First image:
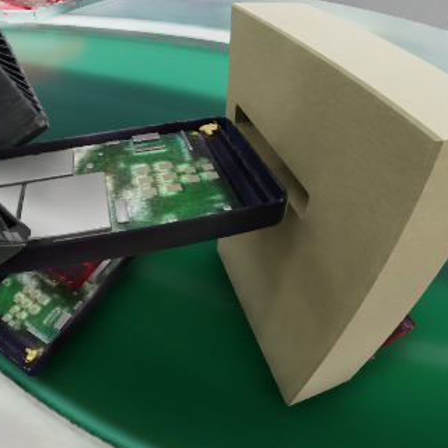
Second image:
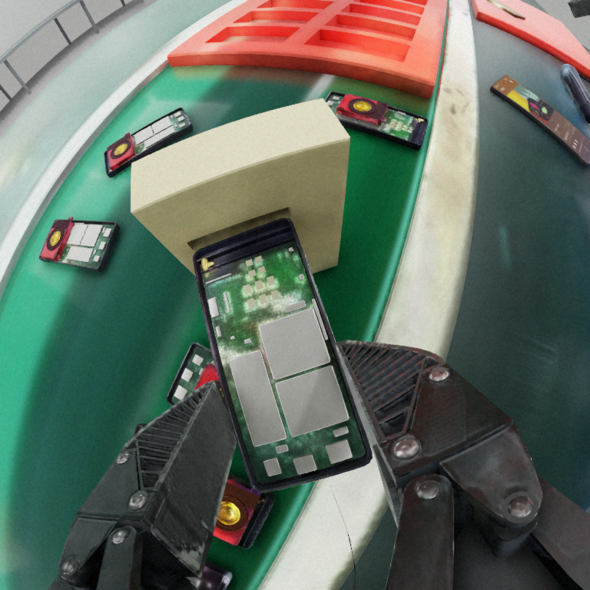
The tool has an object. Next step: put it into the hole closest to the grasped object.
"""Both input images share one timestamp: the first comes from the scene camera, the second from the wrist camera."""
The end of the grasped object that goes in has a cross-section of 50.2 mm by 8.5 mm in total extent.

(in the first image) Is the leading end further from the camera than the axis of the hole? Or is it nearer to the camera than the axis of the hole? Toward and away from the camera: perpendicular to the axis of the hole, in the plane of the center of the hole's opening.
further
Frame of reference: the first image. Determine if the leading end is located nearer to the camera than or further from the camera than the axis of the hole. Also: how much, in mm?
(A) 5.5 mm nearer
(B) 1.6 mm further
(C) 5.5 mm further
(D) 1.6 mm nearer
B
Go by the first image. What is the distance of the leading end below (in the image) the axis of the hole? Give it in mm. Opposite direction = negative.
1.7
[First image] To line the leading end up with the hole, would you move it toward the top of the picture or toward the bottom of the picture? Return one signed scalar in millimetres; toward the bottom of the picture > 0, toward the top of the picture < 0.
-1.7
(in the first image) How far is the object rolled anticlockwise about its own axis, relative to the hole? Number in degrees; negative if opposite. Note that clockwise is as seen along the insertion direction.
3
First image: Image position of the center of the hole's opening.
(265, 153)
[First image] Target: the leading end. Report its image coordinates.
(254, 160)
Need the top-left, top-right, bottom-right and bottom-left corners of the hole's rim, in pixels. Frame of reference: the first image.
(236, 102), (310, 195), (302, 221), (234, 125)
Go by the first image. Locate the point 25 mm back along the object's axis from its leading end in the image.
(173, 174)
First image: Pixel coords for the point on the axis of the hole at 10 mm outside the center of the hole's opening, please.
(234, 158)
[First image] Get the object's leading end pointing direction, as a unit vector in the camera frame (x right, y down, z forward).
[0.95, -0.15, 0.26]
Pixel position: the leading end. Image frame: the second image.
(241, 237)
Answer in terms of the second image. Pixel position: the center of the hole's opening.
(239, 228)
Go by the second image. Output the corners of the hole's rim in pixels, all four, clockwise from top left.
(186, 242), (289, 206), (291, 217), (193, 251)
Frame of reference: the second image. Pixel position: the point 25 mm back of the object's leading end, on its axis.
(254, 284)
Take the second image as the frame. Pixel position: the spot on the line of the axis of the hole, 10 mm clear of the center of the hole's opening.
(244, 246)
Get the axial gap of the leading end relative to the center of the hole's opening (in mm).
3.3
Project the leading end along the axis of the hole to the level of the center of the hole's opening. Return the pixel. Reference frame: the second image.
(240, 231)
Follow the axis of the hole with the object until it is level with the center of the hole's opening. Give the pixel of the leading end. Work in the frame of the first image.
(264, 159)
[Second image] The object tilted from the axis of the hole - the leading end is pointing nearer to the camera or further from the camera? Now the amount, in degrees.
0°
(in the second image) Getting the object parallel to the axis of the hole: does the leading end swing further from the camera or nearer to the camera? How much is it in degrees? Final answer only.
0°
